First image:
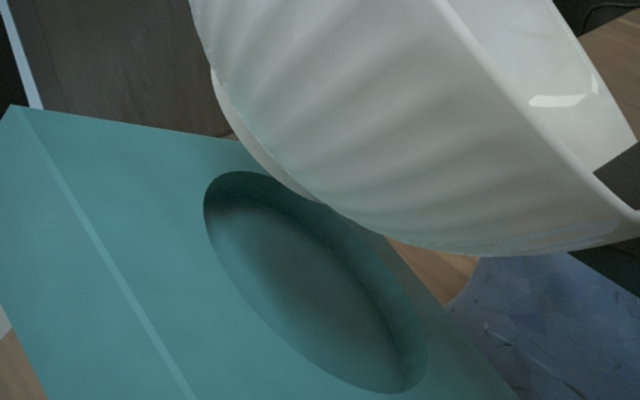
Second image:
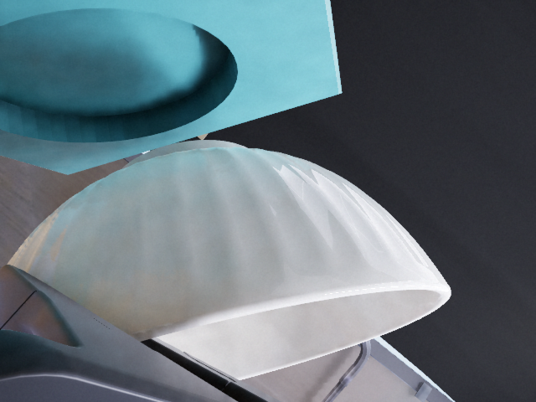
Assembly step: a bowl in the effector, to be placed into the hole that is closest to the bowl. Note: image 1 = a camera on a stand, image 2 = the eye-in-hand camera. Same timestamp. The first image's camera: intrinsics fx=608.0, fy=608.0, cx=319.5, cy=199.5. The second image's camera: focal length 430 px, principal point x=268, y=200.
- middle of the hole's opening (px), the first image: x=322, y=270
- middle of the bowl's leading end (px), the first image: x=291, y=117
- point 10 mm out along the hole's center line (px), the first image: x=345, y=247
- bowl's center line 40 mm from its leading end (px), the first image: x=402, y=25
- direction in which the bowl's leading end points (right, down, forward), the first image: [-0.70, 0.49, 0.51]
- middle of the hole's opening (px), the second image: x=110, y=93
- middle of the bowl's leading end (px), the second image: x=190, y=185
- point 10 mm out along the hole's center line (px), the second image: x=115, y=123
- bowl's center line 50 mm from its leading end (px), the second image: x=216, y=317
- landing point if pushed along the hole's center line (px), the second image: x=178, y=123
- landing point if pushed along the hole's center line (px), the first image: x=240, y=179
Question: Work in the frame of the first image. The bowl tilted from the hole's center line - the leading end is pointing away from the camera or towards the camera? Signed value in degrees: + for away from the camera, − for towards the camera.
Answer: +11
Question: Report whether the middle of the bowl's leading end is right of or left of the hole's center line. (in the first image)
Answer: left
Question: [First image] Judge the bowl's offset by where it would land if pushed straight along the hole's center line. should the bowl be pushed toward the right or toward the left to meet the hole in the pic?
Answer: toward the right
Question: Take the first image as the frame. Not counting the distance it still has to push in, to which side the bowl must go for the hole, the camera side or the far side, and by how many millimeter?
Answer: To the camera side, 8.5 mm.
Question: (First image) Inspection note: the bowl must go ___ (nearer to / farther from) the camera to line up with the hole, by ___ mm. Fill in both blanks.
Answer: Nearer to, 8.5 mm
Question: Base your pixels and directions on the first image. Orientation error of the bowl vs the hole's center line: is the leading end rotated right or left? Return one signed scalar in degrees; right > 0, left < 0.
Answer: -11
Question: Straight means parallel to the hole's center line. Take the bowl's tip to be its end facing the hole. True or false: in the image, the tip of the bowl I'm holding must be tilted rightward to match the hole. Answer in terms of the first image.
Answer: True
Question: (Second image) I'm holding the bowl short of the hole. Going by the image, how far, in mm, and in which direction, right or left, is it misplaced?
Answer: 20.7 mm, right
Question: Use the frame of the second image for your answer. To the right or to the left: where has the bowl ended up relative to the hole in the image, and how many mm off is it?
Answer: To the right, 20.7 mm
